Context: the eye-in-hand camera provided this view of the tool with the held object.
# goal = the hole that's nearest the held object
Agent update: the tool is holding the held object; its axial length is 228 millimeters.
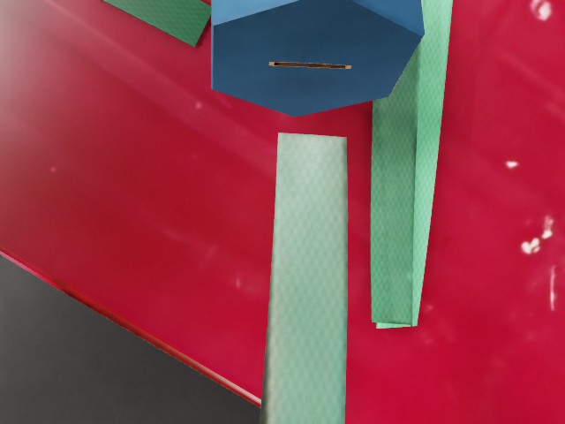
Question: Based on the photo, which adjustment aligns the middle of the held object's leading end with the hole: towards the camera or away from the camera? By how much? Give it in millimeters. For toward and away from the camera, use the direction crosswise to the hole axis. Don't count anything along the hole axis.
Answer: Towards, 1.7 mm

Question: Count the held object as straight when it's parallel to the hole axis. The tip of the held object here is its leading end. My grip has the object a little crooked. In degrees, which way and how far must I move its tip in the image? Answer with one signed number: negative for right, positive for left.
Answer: 5.2°

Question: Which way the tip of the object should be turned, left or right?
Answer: It should be turned to the left.

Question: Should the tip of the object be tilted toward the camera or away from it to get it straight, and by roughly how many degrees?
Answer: Toward the camera, 6.2°

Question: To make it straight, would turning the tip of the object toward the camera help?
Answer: Yes
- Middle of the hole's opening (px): [310, 65]
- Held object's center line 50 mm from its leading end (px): [298, 350]
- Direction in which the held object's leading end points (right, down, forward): [0.08, -0.91, 0.41]
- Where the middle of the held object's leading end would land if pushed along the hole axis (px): [310, 69]
